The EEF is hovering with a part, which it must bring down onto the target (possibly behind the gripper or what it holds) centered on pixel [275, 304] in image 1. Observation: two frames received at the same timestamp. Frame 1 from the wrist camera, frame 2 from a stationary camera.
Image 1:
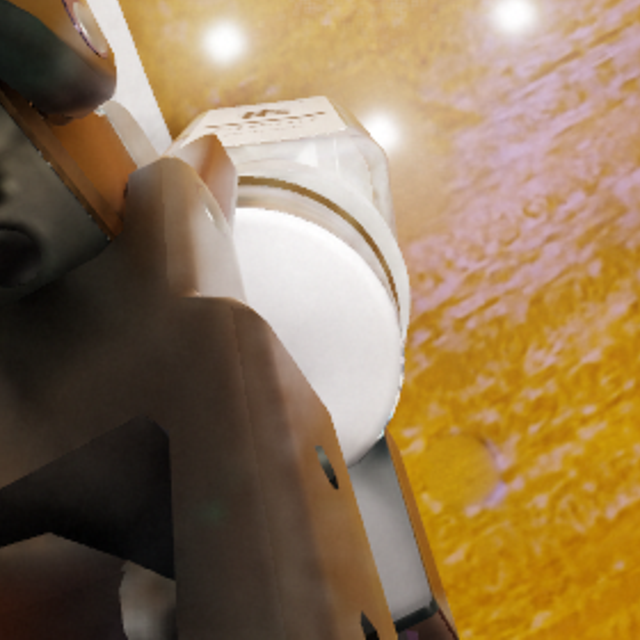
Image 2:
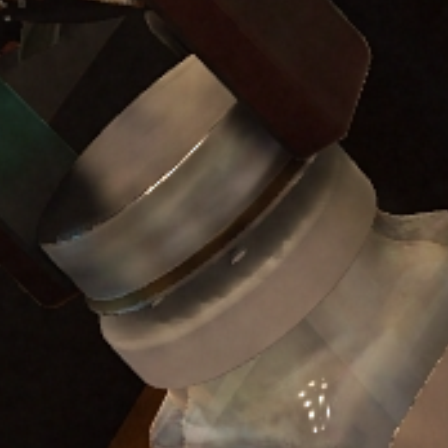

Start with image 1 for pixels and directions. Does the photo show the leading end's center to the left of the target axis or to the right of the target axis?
left
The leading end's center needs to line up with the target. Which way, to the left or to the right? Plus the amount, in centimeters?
right, 0.4 cm
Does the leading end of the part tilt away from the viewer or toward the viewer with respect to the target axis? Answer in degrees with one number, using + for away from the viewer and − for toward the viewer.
-4
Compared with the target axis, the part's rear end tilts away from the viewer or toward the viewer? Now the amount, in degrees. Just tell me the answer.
away, 4°
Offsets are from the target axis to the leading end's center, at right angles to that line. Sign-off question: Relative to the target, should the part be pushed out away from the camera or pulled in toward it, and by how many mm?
In toward the camera, 2 mm
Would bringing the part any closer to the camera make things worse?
No
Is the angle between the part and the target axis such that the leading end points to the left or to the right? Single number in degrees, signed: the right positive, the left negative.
0
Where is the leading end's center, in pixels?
[248, 320]
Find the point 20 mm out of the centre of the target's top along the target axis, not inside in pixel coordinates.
[274, 360]
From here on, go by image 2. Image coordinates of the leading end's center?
[210, 199]
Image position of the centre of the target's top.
[211, 232]
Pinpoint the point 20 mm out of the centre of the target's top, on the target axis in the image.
[116, 125]
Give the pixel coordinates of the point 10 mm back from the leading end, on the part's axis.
[162, 146]
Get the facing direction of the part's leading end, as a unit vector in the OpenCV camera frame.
[0.69, 0.70, 0.21]
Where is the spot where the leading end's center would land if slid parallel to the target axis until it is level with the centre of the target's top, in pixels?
[221, 211]
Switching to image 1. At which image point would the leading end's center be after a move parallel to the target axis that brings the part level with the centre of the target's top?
[248, 314]
